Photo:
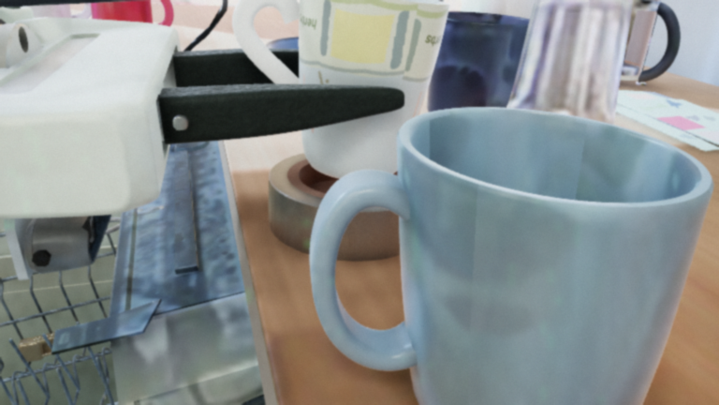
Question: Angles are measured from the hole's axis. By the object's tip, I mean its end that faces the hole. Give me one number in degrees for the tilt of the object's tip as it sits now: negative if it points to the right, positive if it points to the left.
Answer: +4°
